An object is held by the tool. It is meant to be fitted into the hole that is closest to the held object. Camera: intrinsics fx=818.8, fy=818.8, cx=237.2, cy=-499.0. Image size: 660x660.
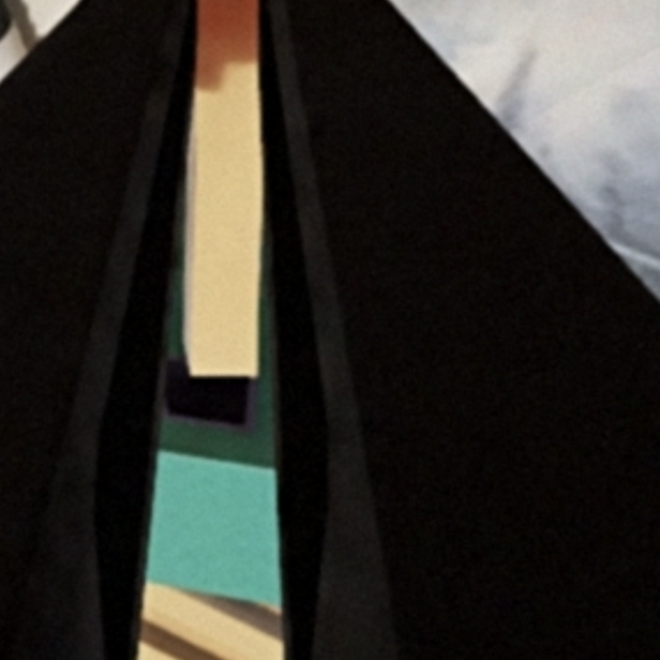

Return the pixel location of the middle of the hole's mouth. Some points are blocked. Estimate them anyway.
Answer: [204, 391]
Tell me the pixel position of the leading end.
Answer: [220, 359]
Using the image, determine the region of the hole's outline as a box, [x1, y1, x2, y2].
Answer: [165, 358, 249, 425]
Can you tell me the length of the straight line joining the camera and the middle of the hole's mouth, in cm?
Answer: 19.0 cm
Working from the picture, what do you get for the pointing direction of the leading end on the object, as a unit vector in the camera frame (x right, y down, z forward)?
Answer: [-0.01, 0.94, 0.33]
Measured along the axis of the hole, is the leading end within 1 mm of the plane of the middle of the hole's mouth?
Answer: No
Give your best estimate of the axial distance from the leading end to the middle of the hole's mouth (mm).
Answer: 12
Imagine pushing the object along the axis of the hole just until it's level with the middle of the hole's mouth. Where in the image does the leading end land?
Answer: [220, 413]
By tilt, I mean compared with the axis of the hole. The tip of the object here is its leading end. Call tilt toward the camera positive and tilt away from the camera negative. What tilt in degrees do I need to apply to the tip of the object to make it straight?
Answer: +5°
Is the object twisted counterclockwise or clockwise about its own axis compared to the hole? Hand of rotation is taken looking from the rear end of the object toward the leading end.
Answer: Counterclockwise
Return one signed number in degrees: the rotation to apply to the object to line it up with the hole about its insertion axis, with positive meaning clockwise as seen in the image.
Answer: 6
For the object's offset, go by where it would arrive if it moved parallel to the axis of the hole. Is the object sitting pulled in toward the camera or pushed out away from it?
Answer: Pulled in toward the camera, 3 mm.
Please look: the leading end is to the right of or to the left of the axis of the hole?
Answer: Right
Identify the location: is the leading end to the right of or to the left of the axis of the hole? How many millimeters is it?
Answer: 2 mm right
